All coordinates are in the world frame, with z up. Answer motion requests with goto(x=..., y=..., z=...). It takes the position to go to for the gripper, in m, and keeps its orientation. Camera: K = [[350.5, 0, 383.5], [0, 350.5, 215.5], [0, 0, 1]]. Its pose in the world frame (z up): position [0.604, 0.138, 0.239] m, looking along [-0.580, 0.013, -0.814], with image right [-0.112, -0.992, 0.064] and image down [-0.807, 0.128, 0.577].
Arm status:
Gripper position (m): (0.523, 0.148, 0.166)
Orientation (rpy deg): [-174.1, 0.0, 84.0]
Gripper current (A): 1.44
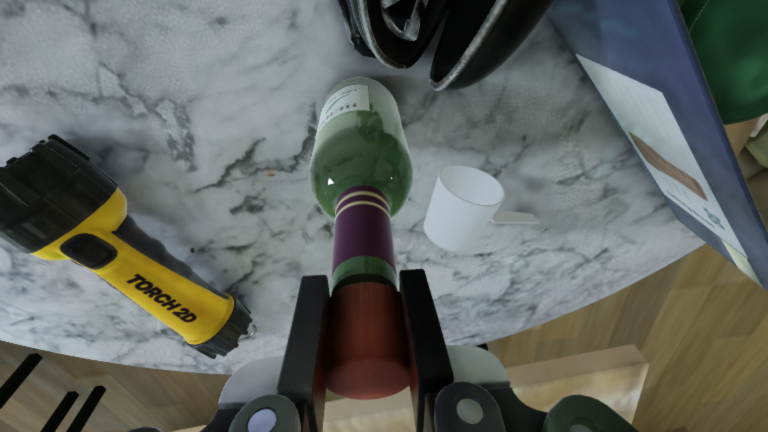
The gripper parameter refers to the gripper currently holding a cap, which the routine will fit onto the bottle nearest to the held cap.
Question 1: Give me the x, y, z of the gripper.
(0.523, 0.148, 0.166)
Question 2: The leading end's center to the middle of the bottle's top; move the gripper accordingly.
goto(x=0.523, y=0.148, z=0.162)
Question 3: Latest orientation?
[-174.1, 0.0, 84.0]
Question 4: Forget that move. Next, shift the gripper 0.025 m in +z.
goto(x=0.523, y=0.148, z=0.191)
